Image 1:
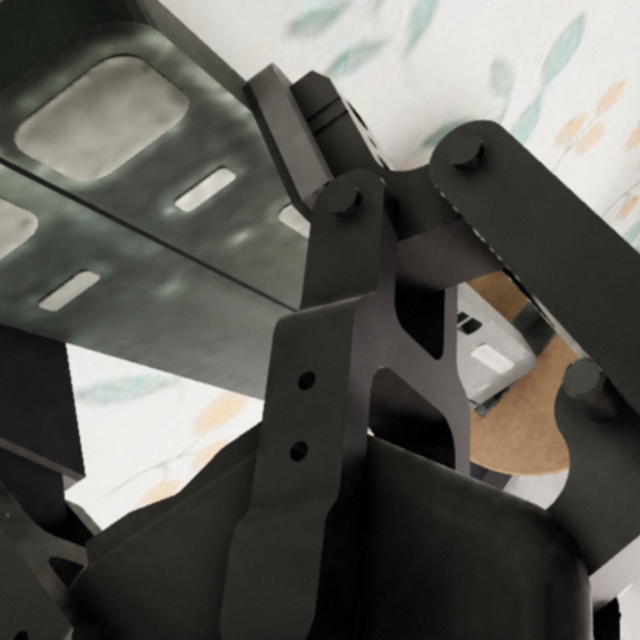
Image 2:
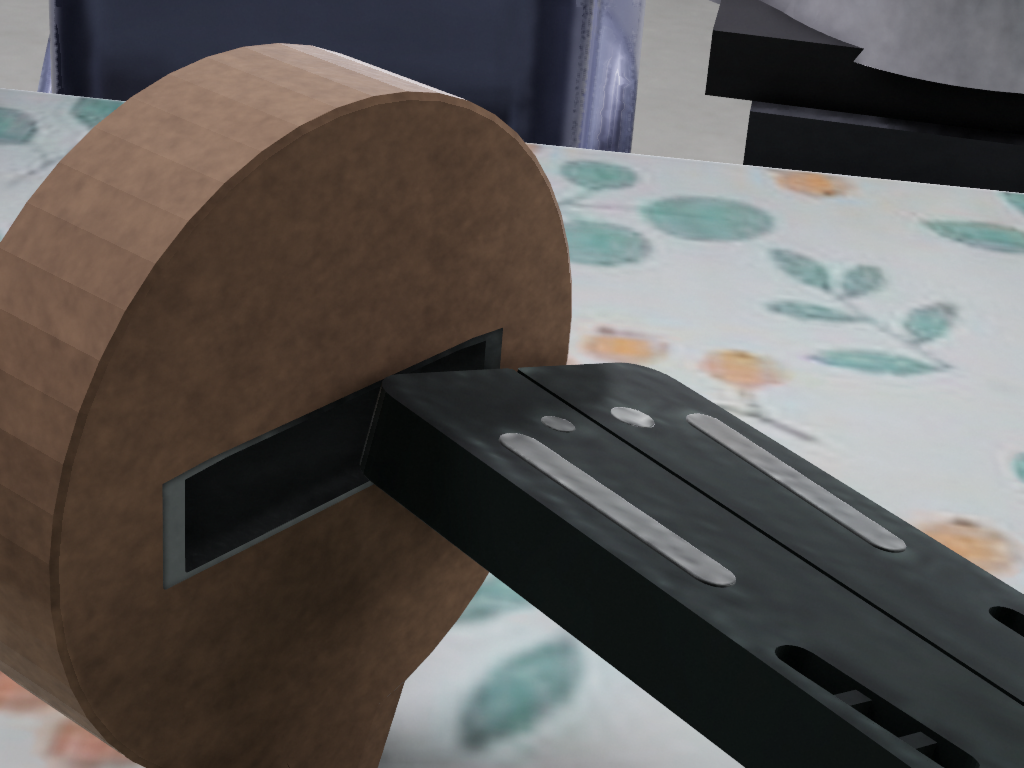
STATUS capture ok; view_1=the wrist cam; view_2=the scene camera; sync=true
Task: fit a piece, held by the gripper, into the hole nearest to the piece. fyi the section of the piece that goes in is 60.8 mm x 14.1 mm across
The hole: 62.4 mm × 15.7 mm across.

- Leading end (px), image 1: [470, 390]
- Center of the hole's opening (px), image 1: [523, 340]
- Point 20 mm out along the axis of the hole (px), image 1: [507, 337]
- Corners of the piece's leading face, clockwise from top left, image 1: [407, 414], [518, 339], [536, 367], [423, 442]
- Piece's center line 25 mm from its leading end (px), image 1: [452, 381]
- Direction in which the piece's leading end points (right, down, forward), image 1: [0.32, 0.25, 0.91]
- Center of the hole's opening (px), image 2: [344, 448]
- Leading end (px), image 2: [501, 407]
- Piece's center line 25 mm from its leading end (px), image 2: [609, 480]
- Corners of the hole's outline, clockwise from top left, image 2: [185, 476], [486, 337], [479, 425], [185, 573]
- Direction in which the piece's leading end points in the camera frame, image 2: [-0.64, -0.43, 0.63]
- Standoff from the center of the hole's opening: 5.7 mm
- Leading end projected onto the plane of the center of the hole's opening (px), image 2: [473, 394]
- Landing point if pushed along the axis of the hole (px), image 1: [475, 391]
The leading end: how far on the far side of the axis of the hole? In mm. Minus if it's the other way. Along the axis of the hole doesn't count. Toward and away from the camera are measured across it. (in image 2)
+24.3
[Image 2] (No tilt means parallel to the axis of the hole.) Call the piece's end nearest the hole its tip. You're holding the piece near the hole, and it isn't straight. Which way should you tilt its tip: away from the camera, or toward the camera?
toward
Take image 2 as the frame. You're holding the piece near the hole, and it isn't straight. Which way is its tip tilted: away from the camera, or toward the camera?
away
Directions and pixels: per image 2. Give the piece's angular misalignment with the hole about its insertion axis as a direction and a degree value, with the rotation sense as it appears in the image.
clockwise 13 deg
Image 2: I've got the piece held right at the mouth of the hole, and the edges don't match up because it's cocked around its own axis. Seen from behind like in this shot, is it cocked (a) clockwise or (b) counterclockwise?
a
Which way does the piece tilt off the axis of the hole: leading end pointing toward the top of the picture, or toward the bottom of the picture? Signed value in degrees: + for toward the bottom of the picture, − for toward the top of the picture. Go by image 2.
-7
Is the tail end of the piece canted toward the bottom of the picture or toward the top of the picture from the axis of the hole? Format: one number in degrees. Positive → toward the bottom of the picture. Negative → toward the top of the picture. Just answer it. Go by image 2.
+7
